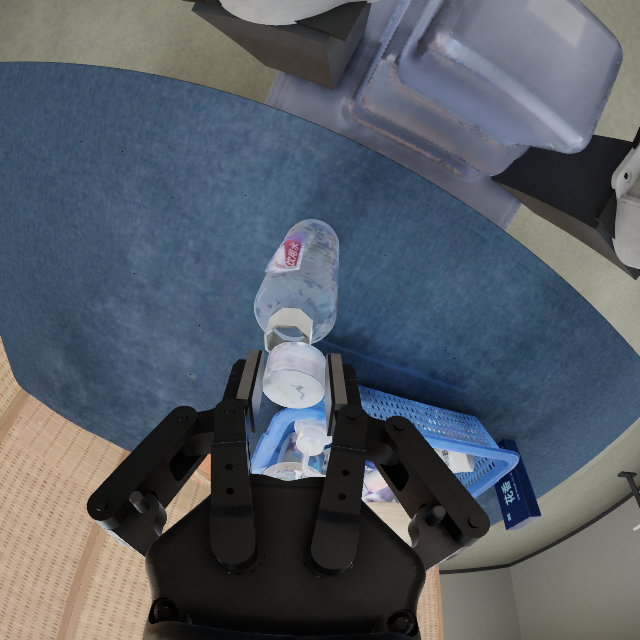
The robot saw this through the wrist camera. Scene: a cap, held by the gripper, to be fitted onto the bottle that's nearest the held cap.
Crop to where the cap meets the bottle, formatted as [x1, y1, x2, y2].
[250, 320, 360, 430]
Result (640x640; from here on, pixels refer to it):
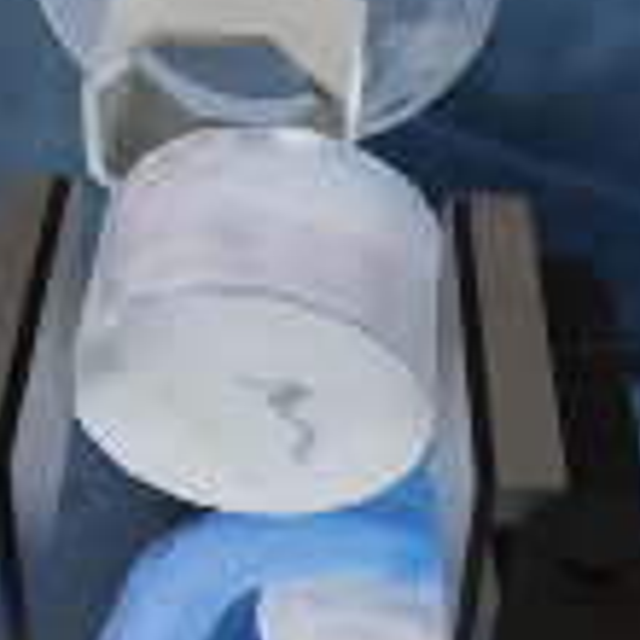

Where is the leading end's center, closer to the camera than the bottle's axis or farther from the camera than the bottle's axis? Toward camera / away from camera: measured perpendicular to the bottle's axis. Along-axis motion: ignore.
Farther

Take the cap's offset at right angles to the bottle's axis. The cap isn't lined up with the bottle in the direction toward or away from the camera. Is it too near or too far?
Too far

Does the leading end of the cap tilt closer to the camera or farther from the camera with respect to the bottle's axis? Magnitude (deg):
Closer, 6°

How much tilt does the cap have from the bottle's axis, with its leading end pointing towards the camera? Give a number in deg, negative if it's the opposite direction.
6

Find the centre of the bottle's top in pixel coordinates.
(212, 140)

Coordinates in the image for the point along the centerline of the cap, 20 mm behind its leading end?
(250, 404)

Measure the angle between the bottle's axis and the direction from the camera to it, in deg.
39°

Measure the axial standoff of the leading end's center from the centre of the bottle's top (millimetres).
5.0 mm

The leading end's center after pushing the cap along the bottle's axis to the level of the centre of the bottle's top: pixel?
(282, 208)
